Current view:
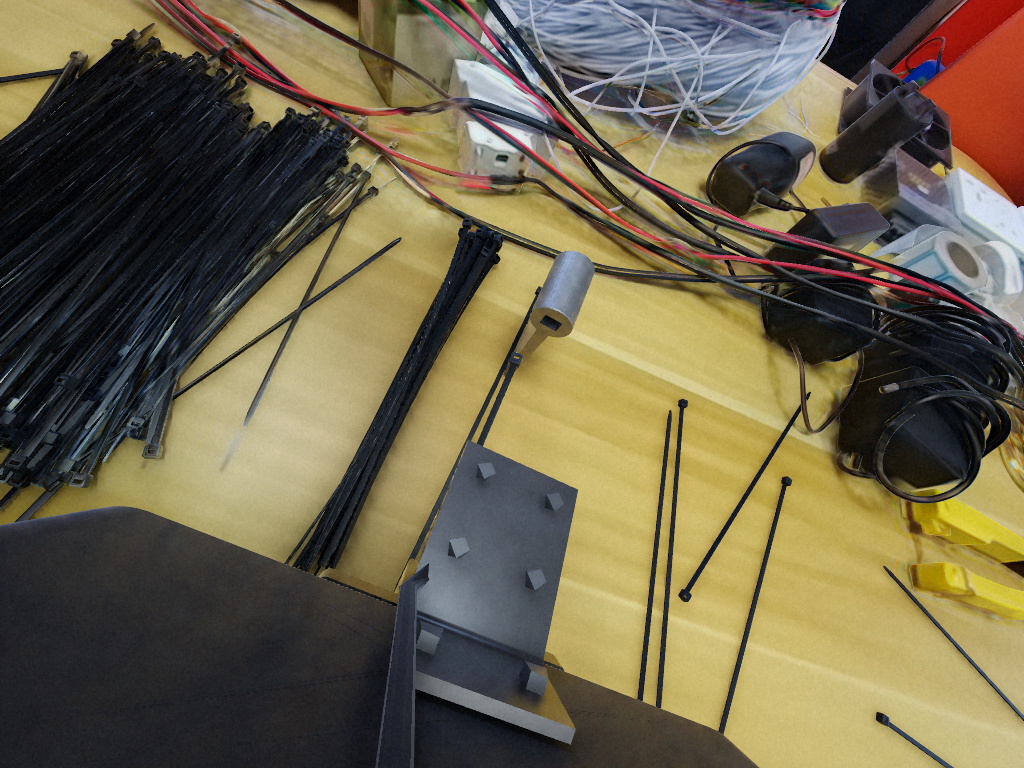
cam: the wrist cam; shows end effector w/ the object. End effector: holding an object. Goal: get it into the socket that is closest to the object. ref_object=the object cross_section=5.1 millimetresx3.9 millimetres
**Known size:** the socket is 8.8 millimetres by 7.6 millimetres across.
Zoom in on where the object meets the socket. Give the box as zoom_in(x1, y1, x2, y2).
zoom_in(440, 280, 580, 420)
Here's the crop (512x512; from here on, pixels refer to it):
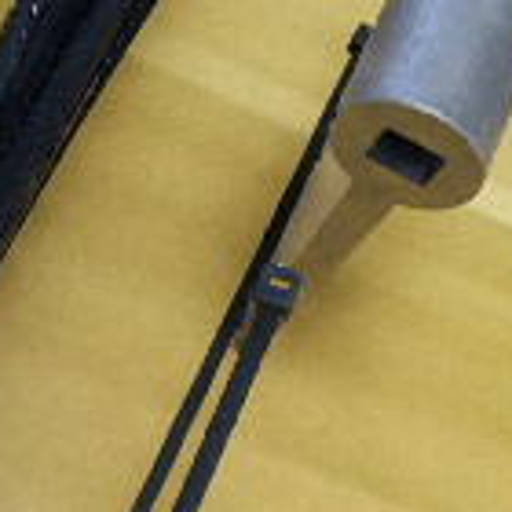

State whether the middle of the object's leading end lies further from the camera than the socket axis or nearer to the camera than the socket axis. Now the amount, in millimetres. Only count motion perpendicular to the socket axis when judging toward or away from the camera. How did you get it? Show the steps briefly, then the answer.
Leading end at (285, 272), socket at (405, 158)
Gap along the axis ≈ 20.6 mm
Pushed straight in, it lands at (343, 144)
Its miss has a component of 11.9 px further from the camera
Scale that way ≈ 4.72 px/mm
Offset = 11.9 / 4.72 = 2.5 mm
So: further, 2.5 mm

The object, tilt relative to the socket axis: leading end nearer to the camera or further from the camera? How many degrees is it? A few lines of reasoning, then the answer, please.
If it were straight, the object would be seen about 59° from end-on
It's seen about 67° from end-on
Its tail end leans 67 - 59 = 8° further from the camera, so its leading end points nearer to the camera
So: nearer, 8°
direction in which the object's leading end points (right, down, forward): [0.37, -0.87, 0.32]
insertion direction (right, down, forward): [0.36, -0.82, 0.45]
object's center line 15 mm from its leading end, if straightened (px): (240, 374)
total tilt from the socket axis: 8°
